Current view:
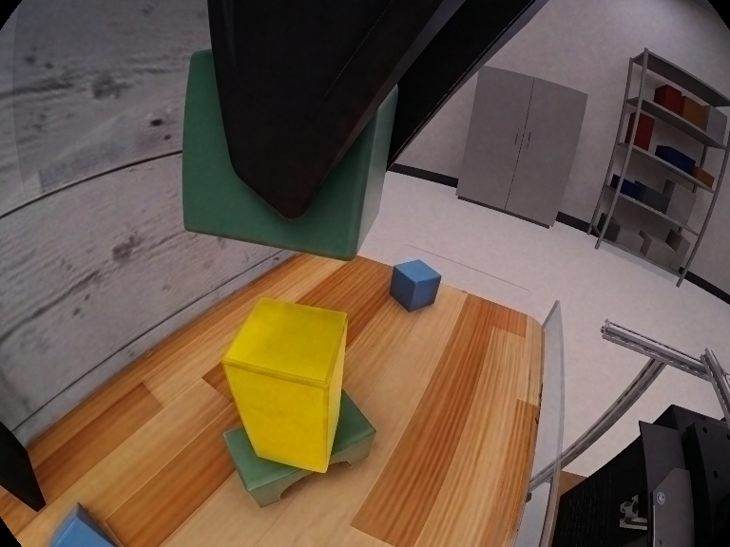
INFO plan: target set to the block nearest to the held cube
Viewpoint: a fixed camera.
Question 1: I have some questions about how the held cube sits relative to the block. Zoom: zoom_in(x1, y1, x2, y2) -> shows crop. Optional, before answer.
zoom_in(80, 40, 500, 460)
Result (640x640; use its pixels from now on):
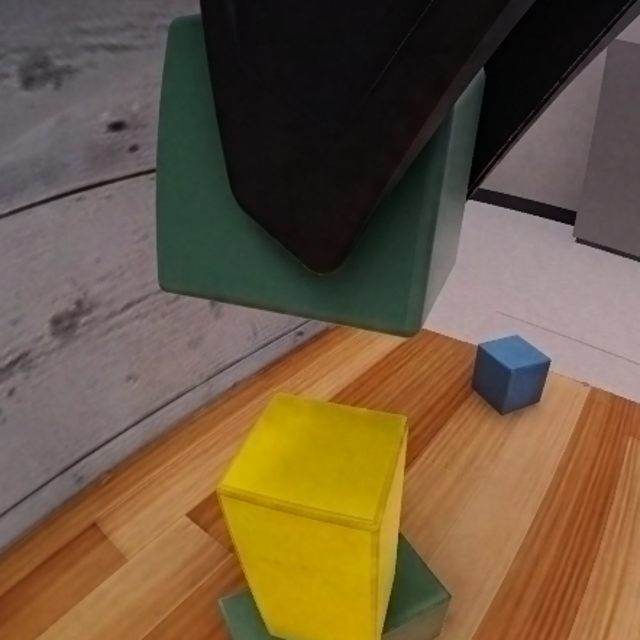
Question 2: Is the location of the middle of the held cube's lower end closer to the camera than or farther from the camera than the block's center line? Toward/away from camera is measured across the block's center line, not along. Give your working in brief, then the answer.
Bottom at (324, 276), block at (317, 449)
Gap along the axis ≈ 35.7 mm
Pushed straight on, it lands at (330, 479)
Its miss has a component of 30.7 px closer to the camera
Scale that way ≈ 4.12 px/mm
Offset = 30.7 / 4.12 = 7.5 mm
Answer: Closer
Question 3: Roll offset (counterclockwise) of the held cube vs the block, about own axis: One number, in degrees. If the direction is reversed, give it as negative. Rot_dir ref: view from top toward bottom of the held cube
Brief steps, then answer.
Across its bottom, its midline runs from (225, 261) to (441, 297)
Matched to the block, that would run from (223, 262) to (441, 295)
So it's rolled about 3° clockwise
Answer: -3
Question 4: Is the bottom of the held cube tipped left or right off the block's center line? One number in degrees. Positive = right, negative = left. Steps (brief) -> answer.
Bottom at (324, 276)
10 mm back along its center line: (331, 195)
If it were straight, that would be at (326, 196)
The difference has a component of 5.3 px right
At about 8.61 px/mm, that's 5.3 / 8.61 = 0.6 mm
Its top leans asin(0.6 / 10) = 3° that way, so its bottom points left
Answer: -3
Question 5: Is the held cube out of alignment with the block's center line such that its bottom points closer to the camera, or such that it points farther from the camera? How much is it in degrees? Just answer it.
6° closer
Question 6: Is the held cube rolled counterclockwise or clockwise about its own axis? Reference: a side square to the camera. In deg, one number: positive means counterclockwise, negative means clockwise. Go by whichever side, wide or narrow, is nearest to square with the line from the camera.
-21
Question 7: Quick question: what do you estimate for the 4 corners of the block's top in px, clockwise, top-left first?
(275, 389), (409, 414), (378, 528), (211, 487)
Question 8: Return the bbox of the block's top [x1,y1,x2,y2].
[211, 389, 409, 528]
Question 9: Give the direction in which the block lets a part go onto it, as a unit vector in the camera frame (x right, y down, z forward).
[-0.11, 0.84, 0.53]
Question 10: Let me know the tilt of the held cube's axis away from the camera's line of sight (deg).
73
